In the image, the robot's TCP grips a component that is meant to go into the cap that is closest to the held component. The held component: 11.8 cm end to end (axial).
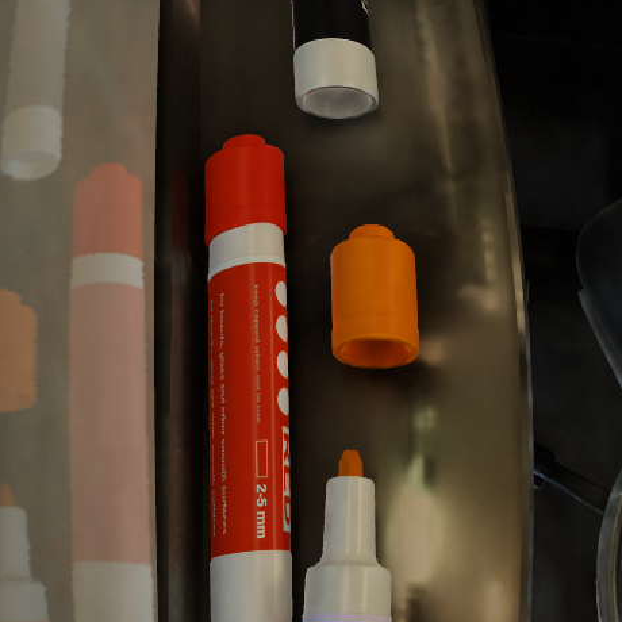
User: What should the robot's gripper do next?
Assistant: Move the component 6 mm right and 3 mm away from the camera. Then slide it straight in.
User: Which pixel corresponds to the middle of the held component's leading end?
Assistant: (350, 450)
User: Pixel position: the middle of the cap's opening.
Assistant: (376, 353)
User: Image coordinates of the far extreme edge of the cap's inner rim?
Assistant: (376, 365)
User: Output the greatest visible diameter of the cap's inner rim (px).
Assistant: 68
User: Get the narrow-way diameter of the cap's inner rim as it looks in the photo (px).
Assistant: 25
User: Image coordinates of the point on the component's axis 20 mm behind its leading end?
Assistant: (350, 547)
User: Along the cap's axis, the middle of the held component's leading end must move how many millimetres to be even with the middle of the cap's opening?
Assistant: 23 mm
